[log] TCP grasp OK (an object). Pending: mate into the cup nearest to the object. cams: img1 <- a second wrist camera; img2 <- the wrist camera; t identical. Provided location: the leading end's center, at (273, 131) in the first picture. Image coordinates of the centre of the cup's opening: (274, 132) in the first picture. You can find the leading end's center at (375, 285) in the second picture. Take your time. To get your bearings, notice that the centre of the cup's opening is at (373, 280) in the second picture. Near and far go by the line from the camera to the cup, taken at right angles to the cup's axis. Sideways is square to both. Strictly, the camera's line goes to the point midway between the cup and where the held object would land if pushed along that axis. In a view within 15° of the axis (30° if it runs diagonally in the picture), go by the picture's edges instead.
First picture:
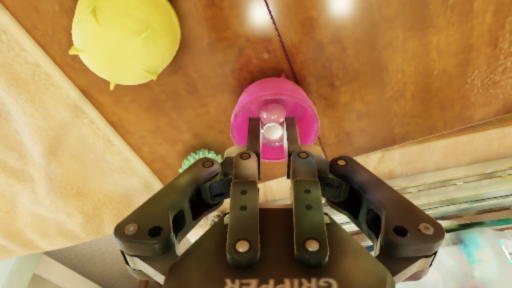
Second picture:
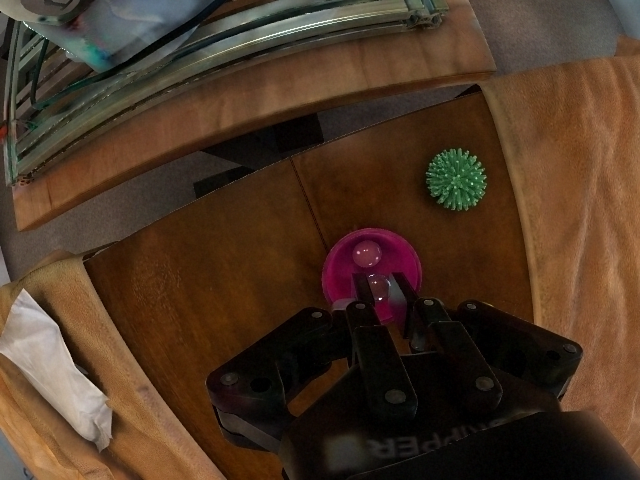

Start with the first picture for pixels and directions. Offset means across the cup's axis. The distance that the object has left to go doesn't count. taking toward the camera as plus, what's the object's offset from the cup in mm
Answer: +3 mm

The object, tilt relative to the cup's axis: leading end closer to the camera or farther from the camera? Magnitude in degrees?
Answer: farther, 12.1°

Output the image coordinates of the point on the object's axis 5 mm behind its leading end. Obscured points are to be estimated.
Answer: (273, 135)

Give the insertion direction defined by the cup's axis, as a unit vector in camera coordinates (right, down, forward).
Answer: [-0.02, -0.70, 0.72]

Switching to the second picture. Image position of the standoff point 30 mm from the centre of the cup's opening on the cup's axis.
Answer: (381, 296)

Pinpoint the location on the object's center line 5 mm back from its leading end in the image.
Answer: (377, 290)

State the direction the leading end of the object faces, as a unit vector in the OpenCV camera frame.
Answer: [-0.01, -0.34, 0.94]

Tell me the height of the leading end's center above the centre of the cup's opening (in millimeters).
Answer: 2 mm

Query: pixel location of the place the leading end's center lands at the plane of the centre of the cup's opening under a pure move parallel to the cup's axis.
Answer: (375, 284)

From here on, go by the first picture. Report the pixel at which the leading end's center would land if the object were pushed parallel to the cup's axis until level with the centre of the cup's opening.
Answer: (273, 128)

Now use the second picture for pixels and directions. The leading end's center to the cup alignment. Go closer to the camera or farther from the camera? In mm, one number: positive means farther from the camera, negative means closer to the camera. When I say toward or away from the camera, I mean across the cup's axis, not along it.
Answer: -3
